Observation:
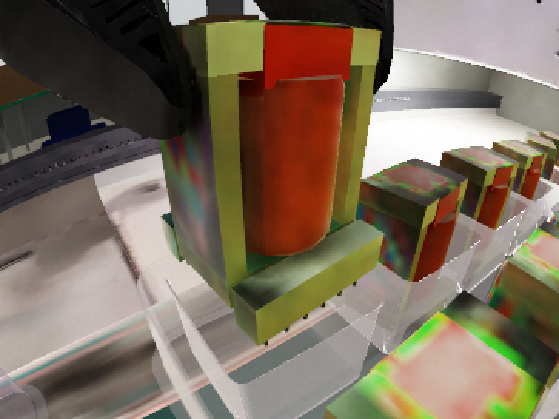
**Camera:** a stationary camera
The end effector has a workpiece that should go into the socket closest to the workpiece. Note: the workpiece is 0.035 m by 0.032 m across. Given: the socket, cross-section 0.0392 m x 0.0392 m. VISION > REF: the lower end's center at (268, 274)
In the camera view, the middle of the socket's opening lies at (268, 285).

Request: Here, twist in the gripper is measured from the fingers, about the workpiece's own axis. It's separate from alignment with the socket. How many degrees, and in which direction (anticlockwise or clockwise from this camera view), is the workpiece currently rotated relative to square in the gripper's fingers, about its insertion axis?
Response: 5°, anticlockwise

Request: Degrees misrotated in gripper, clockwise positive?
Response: -5°

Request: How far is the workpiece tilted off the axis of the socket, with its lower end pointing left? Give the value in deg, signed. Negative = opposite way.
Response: +1

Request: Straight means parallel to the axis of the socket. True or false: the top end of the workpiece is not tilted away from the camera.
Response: True

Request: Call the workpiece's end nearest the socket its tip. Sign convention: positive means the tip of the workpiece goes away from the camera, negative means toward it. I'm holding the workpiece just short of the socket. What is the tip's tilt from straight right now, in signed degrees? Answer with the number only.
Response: 3

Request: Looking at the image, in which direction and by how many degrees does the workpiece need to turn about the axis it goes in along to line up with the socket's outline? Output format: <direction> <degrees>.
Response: clockwise 6

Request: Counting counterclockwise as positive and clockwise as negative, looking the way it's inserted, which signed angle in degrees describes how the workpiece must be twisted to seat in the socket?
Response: -6°

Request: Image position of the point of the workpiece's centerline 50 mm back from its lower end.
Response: (268, 34)

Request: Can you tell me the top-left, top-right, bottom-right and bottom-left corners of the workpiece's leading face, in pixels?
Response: (186, 263), (270, 224), (357, 284), (266, 346)

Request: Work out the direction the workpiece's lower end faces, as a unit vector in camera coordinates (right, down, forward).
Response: [-0.05, 0.74, 0.67]

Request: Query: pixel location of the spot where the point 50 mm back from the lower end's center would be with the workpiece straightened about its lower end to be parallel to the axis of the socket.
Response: (262, 34)

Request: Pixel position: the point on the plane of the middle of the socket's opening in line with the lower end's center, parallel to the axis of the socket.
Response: (268, 285)
